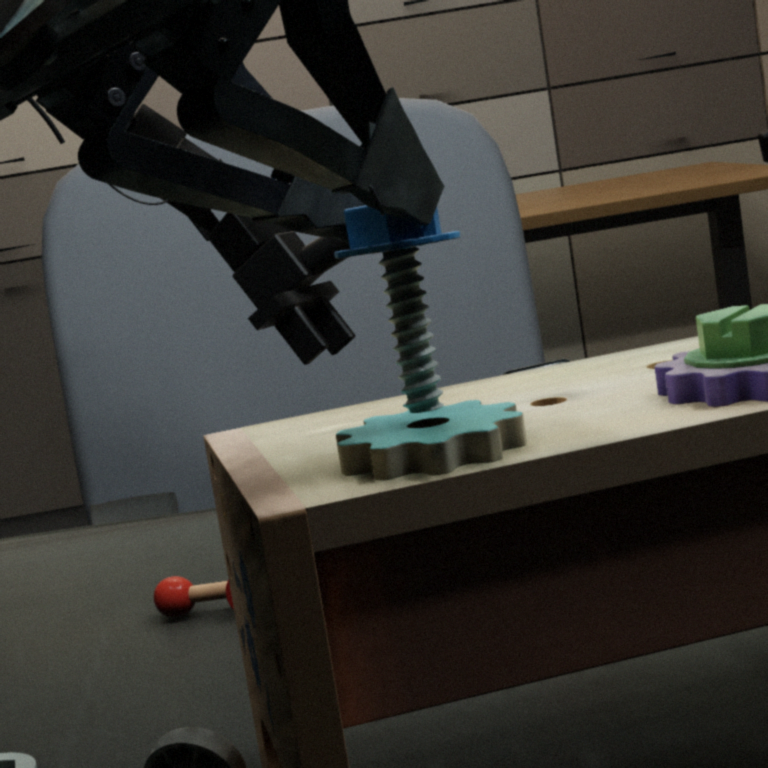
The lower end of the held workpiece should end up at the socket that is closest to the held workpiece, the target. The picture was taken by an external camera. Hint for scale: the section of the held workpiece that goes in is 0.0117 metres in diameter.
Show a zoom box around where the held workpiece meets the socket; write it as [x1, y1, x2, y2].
[310, 270, 520, 480]
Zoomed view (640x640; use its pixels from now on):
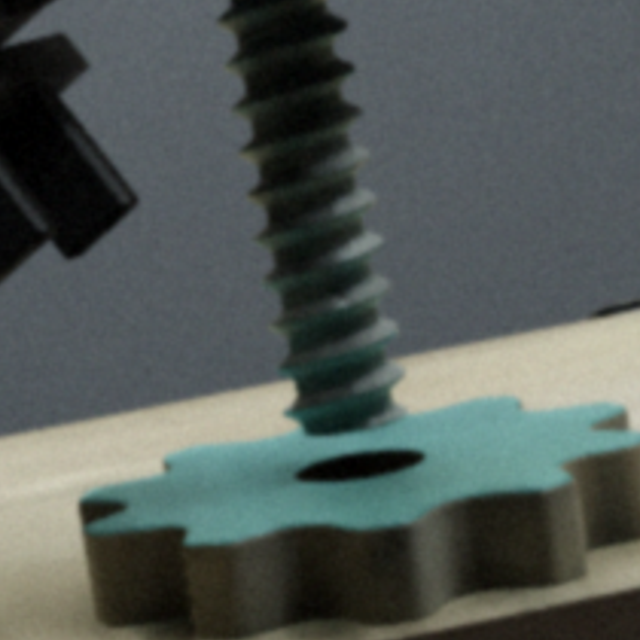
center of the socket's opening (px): [359, 465]
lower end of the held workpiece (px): [352, 427]
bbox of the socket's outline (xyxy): [295, 449, 424, 482]
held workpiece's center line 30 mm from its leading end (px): [298, 104]
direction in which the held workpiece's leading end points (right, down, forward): [0.17, 0.98, 0.09]
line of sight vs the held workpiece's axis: 83 deg
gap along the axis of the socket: 3 mm
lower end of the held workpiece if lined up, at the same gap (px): [354, 430]
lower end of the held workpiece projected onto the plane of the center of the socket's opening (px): [357, 462]
